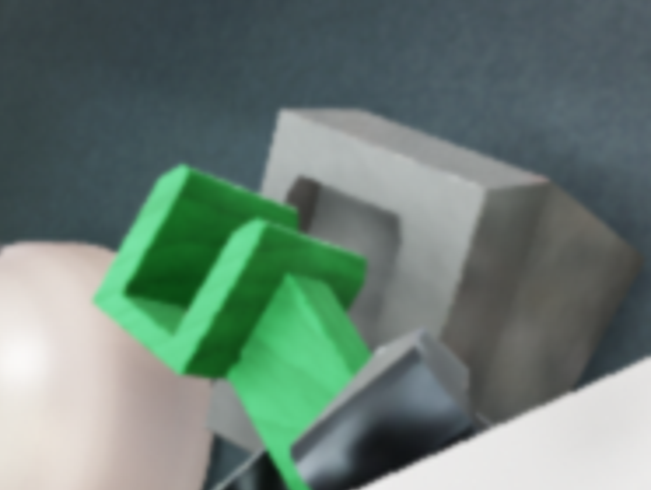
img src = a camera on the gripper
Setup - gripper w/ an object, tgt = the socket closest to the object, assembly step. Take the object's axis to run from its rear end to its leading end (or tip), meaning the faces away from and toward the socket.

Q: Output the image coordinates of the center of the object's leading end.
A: (295, 296)

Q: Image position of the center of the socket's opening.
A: (327, 271)

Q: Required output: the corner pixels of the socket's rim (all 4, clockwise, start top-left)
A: (292, 171), (407, 218), (363, 372), (255, 319)

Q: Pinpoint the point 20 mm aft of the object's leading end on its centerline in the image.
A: (240, 282)

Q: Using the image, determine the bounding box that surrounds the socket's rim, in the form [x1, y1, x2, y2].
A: [255, 171, 407, 372]

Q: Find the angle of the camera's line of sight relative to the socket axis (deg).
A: 32.8

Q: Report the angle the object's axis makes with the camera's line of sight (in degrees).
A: 31.0

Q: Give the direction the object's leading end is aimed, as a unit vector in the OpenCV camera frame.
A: [0.45, 0.08, 0.89]

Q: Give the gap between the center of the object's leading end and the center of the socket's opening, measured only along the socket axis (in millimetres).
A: 15.3

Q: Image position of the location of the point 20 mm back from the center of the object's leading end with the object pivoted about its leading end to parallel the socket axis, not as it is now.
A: (234, 311)

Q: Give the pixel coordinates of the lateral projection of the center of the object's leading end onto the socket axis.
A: (286, 280)

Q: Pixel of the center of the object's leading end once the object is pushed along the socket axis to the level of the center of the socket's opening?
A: (336, 286)

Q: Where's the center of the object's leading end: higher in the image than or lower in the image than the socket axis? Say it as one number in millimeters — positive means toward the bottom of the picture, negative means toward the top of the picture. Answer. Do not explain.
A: +3.4

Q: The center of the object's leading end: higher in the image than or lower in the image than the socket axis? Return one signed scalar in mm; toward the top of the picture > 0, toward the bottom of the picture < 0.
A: -3.4

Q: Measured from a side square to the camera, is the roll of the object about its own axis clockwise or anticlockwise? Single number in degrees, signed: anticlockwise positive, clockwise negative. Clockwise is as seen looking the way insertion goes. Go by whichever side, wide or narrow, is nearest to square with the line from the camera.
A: -19.6

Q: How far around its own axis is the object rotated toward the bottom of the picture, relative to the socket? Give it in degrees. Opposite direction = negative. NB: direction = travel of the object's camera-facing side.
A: +9.6

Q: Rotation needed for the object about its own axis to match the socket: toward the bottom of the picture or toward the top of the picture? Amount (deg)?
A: 9.6° up

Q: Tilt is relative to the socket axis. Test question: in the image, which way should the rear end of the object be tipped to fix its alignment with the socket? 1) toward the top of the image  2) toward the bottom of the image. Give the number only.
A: 2

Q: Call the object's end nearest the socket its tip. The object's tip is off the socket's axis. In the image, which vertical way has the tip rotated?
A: Down

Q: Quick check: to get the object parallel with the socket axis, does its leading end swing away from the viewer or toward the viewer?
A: Toward

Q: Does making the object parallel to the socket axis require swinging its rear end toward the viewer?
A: No

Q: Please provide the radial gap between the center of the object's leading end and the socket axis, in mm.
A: 3.6
